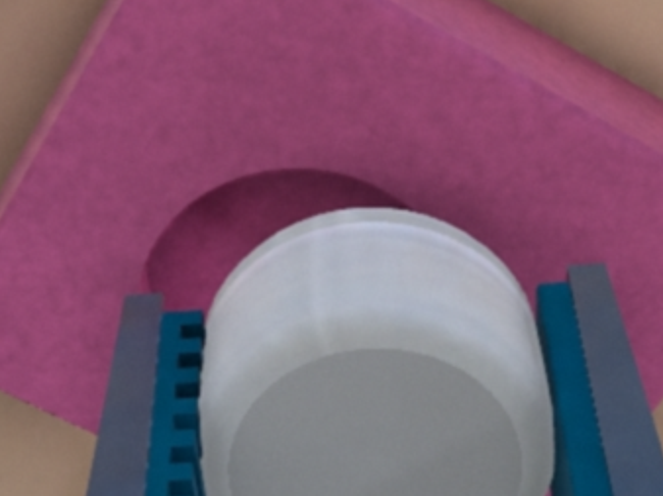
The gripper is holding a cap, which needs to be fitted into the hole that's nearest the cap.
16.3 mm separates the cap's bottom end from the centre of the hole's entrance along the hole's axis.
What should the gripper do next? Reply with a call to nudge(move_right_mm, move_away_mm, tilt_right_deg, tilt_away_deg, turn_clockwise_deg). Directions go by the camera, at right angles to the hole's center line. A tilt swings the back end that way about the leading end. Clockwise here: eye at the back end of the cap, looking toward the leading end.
nudge(-7.4, 6.1, 0, -1, 0)
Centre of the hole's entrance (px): (297, 312)
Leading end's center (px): (369, 341)
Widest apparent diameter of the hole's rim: 321 px
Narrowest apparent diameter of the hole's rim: 275 px
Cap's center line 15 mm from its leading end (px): (373, 428)
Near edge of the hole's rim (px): (294, 168)
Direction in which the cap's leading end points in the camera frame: [-0.01, -0.48, 0.88]
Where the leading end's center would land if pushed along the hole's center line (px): (365, 262)
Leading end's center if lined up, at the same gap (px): (296, 394)
